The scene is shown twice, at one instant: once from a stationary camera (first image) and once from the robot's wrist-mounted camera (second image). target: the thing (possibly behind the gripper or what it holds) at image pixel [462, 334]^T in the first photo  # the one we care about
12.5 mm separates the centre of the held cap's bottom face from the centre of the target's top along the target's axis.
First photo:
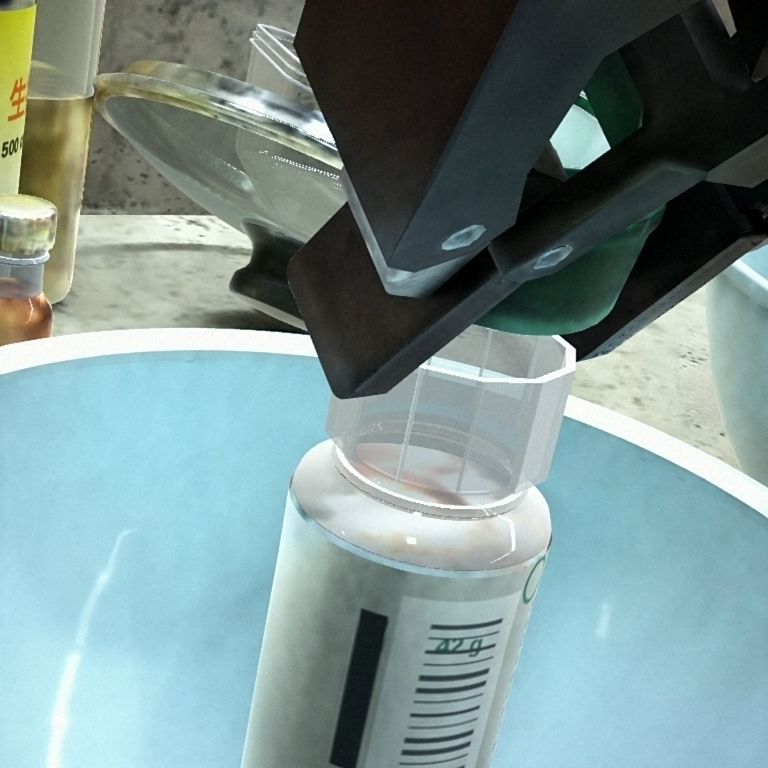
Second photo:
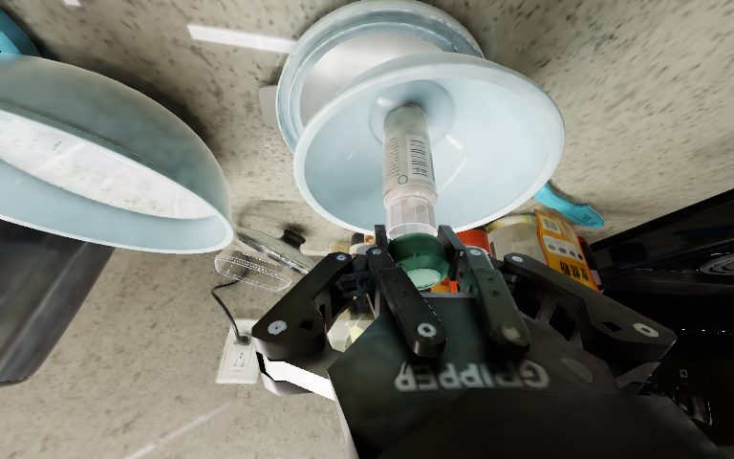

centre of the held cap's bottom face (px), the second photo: (412, 250)
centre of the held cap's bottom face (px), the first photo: (482, 253)
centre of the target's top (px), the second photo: (411, 233)
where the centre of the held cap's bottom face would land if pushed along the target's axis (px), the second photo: (411, 233)
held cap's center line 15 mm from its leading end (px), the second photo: (416, 269)
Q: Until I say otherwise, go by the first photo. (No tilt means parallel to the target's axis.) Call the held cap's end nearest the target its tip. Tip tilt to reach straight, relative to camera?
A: 14° toward the camera.
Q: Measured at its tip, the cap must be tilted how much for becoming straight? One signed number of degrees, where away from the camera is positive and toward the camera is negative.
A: -14°
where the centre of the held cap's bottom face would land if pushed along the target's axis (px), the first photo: (463, 334)
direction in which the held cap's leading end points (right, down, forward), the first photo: [-0.28, 0.76, 0.59]
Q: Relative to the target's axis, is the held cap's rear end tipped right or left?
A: right
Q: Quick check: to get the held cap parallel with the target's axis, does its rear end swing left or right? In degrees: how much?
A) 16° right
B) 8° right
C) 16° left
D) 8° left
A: D
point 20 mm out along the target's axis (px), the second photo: (412, 261)
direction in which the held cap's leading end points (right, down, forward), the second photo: [-0.06, -0.75, 0.66]
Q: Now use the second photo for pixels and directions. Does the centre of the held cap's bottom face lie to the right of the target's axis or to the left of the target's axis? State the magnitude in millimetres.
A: left, 0.1 mm
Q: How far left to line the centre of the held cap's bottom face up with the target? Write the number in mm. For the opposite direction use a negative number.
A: -0.1
